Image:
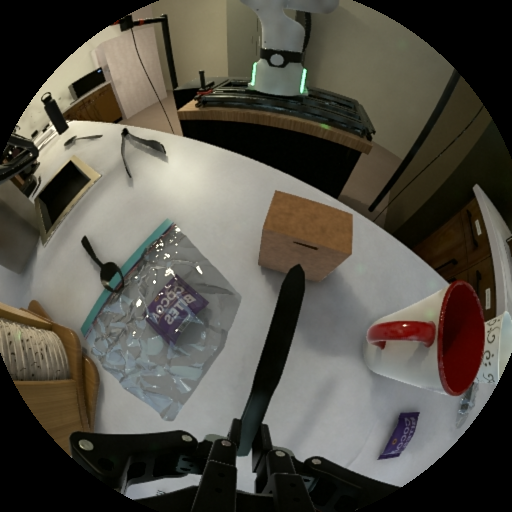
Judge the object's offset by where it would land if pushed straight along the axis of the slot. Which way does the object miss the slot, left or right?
left

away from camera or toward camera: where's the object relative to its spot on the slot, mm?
toward camera, 7.0 mm

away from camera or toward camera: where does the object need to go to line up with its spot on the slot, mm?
away from camera, 7.0 mm

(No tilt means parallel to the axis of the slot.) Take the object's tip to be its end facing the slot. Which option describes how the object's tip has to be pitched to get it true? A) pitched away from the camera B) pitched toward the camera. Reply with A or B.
A
